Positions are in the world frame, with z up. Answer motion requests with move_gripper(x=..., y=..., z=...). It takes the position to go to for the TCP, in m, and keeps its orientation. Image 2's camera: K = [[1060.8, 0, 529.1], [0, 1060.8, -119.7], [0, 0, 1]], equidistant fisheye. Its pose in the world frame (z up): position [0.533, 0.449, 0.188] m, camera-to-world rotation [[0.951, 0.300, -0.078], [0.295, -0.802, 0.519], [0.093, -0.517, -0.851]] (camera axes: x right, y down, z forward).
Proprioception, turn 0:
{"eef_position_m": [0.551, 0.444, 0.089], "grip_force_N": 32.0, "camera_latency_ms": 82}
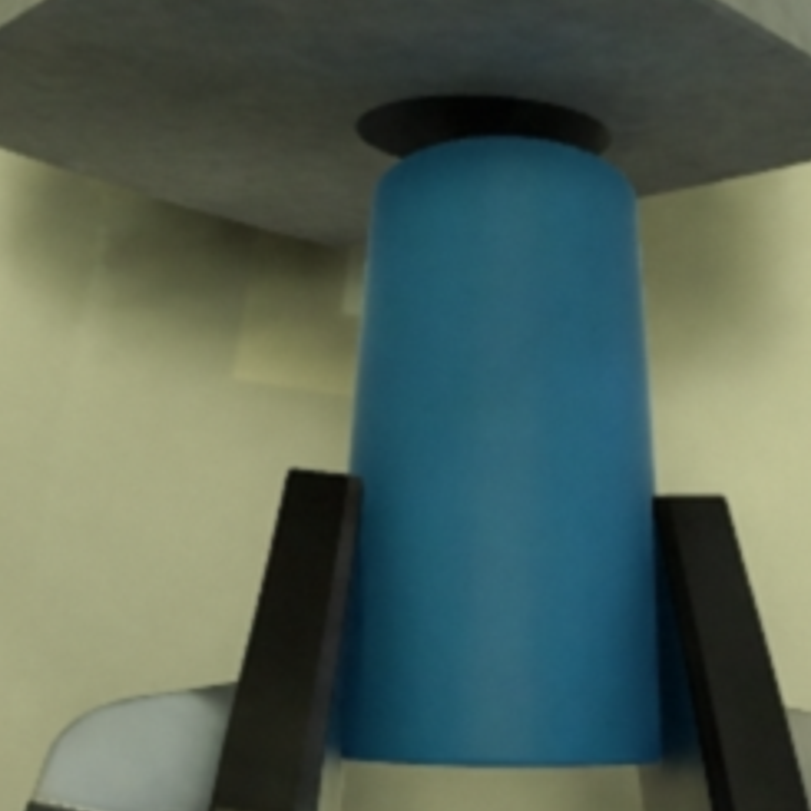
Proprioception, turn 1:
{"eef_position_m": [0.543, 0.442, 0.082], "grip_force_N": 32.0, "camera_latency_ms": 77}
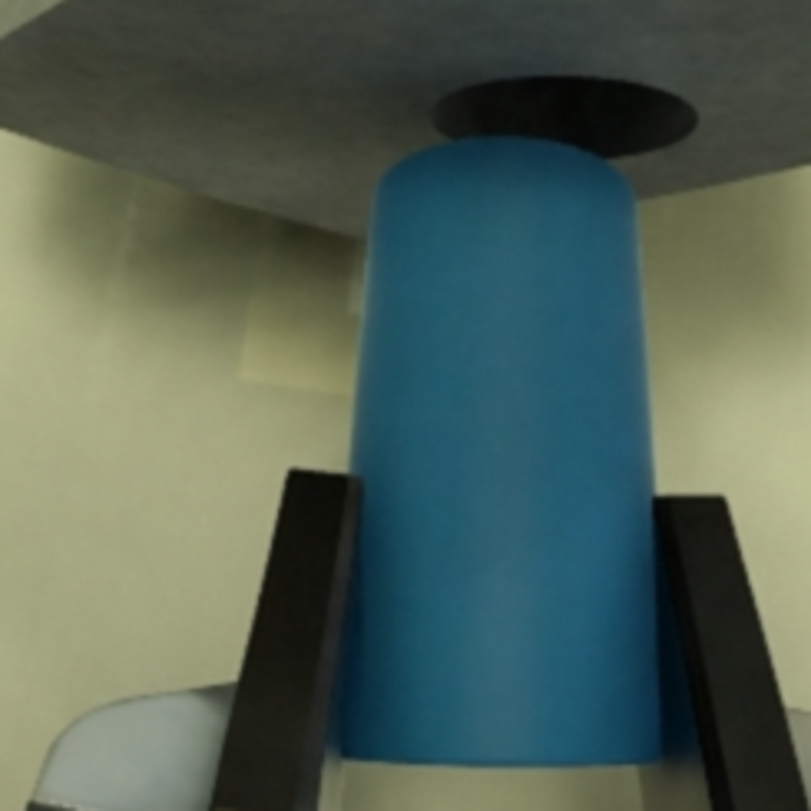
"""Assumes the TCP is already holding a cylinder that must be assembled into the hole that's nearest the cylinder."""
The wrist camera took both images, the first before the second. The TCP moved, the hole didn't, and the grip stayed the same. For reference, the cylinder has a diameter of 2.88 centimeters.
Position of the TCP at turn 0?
[0.551, 0.444, 0.089]
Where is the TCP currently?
[0.543, 0.442, 0.082]
